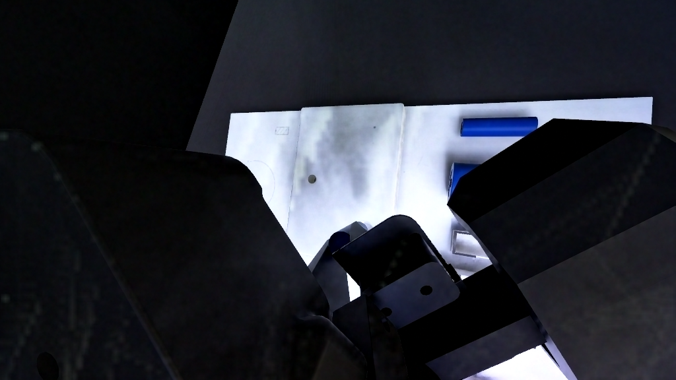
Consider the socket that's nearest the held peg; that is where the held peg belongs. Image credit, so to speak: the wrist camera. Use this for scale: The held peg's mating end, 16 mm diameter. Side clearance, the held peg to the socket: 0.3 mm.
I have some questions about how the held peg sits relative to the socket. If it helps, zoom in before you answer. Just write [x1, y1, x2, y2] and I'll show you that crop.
[300, 190, 400, 290]
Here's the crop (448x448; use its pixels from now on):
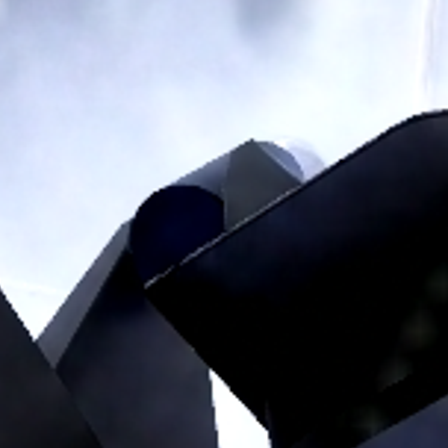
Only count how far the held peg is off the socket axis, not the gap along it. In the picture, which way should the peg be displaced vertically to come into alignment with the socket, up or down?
Down
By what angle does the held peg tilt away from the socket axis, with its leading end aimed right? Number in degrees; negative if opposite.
-4
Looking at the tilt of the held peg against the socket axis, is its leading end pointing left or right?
Left
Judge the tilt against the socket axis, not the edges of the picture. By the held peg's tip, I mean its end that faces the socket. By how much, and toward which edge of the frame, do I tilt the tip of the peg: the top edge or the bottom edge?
4° toward the bottom edge
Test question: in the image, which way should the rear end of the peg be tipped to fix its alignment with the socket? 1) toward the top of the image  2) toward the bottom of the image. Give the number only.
1
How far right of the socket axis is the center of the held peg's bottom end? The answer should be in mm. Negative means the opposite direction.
2.9
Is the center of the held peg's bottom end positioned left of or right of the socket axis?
Right
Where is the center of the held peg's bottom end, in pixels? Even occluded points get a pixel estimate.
(261, 185)
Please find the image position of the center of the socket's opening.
(288, 182)
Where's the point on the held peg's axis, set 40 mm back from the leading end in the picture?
(200, 232)
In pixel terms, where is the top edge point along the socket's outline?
(287, 140)
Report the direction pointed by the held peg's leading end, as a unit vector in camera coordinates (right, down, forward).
[0.29, 0.01, 0.96]
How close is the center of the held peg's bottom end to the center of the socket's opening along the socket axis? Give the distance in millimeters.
30.4 mm
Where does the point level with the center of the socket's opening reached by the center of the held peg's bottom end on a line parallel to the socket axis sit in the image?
(302, 172)
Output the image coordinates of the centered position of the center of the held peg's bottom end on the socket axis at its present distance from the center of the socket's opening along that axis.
(245, 196)
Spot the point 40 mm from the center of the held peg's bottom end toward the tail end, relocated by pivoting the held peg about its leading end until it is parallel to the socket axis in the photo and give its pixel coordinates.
(183, 210)
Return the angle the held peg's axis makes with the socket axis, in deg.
6°
